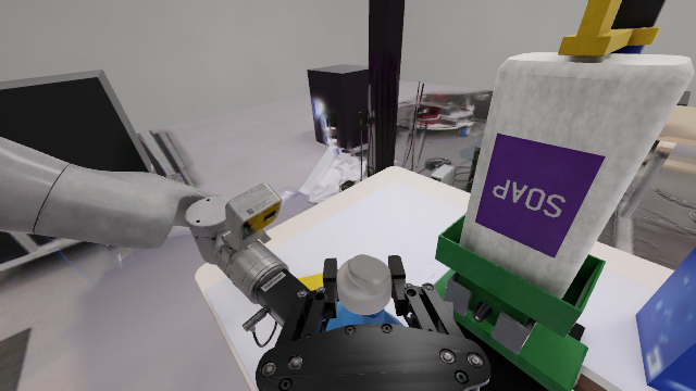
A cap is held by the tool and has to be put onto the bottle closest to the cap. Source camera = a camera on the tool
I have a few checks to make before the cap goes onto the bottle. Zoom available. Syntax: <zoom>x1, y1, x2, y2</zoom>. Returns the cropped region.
<zoom>310, 230, 450, 370</zoom>
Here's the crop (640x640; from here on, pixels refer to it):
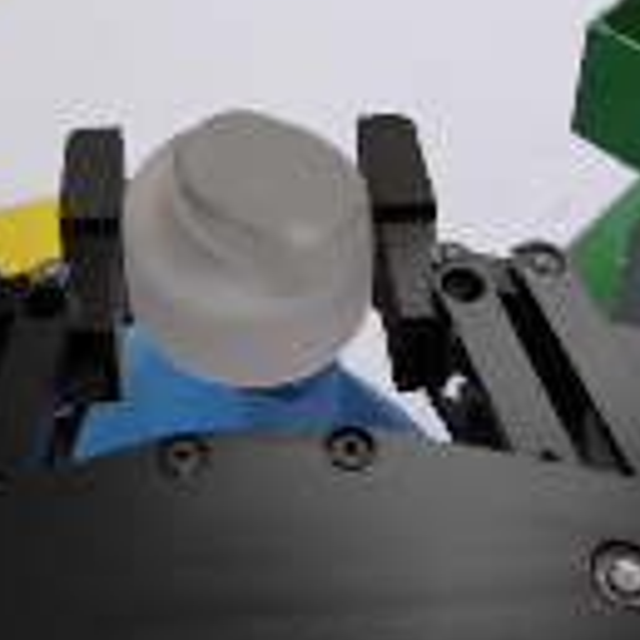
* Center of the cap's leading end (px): x=249, y=275
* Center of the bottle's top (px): x=282, y=355
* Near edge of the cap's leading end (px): x=250, y=389
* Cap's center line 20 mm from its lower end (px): x=245, y=175
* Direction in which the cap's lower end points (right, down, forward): [0.06, 0.84, 0.55]
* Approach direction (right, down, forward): [0.06, 0.84, 0.54]
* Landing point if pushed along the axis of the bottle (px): x=254, y=403
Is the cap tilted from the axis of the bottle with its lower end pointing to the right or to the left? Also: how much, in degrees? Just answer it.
0°
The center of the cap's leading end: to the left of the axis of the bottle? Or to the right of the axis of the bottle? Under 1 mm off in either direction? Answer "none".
Left
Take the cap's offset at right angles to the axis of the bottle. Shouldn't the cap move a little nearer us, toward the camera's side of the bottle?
No
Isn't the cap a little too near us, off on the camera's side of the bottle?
Yes
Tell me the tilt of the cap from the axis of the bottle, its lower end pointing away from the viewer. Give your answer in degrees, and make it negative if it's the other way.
1
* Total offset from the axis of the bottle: 9 mm
